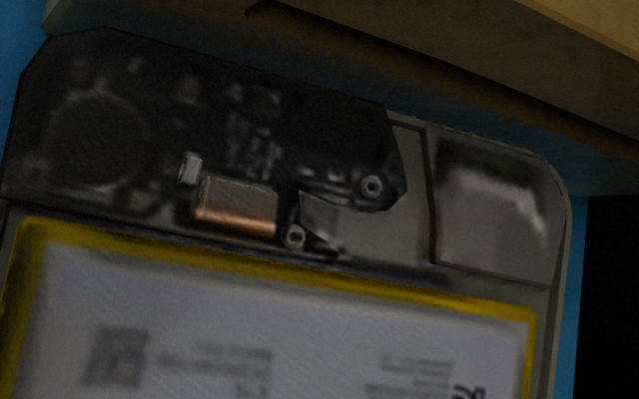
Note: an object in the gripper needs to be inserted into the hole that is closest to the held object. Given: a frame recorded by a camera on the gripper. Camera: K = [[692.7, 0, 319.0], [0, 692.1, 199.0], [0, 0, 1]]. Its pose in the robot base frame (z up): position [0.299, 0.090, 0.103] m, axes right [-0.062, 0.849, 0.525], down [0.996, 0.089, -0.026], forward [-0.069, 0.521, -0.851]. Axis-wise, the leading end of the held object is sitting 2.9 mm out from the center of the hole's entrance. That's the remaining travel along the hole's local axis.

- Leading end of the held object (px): x=345, y=96
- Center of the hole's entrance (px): x=518, y=105
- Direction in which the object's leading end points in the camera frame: [0.17, -0.97, 0.14]
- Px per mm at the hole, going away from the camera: 2.4
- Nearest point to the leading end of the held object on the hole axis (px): x=515, y=127
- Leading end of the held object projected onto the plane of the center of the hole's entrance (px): x=348, y=75

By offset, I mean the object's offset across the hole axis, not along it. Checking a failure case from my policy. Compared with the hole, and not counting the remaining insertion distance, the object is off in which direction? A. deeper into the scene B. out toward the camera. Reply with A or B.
B

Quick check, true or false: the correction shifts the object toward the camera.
False

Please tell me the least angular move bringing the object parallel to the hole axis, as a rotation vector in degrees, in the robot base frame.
[0, 0, 1]

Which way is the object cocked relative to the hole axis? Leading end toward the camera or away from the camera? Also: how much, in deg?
Away, 0.9 degrees

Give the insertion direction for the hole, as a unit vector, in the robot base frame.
[-0.99, 0.11, 0.00]

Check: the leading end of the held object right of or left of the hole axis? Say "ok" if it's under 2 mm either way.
Left

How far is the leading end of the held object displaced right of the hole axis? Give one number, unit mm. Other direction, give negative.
-22

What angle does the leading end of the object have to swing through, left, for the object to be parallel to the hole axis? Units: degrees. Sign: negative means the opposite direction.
0.8

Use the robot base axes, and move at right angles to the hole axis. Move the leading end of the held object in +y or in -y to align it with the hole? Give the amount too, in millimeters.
+y, 20 mm

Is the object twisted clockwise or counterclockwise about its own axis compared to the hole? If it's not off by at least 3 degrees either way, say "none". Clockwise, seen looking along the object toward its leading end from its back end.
Counterclockwise
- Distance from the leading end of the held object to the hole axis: 23 mm
